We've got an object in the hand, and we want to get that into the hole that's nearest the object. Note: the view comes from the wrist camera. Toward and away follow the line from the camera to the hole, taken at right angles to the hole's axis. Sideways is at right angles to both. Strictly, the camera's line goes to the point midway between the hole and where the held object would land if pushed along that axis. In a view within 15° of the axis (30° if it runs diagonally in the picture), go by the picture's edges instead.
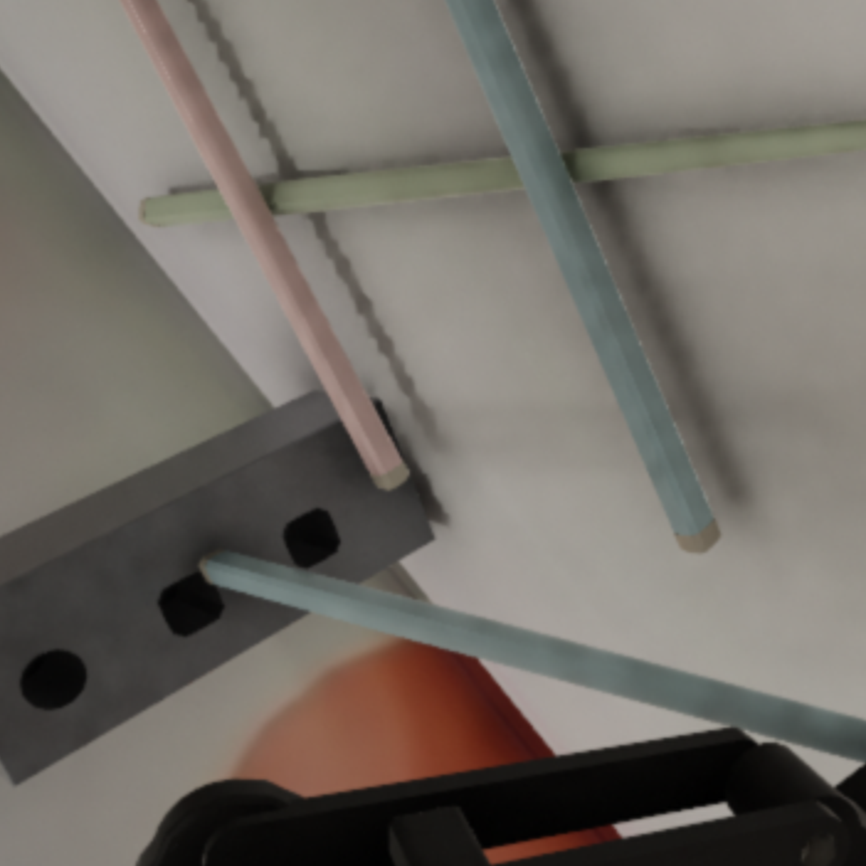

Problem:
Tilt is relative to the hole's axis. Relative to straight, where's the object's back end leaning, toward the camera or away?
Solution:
It's leaning toward the camera.
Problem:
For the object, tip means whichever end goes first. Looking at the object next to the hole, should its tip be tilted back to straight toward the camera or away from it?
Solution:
Its tip should be tilted back toward the camera.
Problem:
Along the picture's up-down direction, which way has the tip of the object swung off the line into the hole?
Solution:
Downward
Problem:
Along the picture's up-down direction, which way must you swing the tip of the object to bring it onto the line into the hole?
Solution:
Upward
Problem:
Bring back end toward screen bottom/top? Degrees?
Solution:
Toward screen bottom, 2°
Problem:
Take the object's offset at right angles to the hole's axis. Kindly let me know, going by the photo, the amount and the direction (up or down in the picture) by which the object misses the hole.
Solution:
Up, 9.6 mm
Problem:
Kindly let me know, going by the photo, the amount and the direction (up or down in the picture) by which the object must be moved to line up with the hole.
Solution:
Down, 9.6 mm
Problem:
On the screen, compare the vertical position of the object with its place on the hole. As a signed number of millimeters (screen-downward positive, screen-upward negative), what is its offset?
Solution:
-9.6 mm
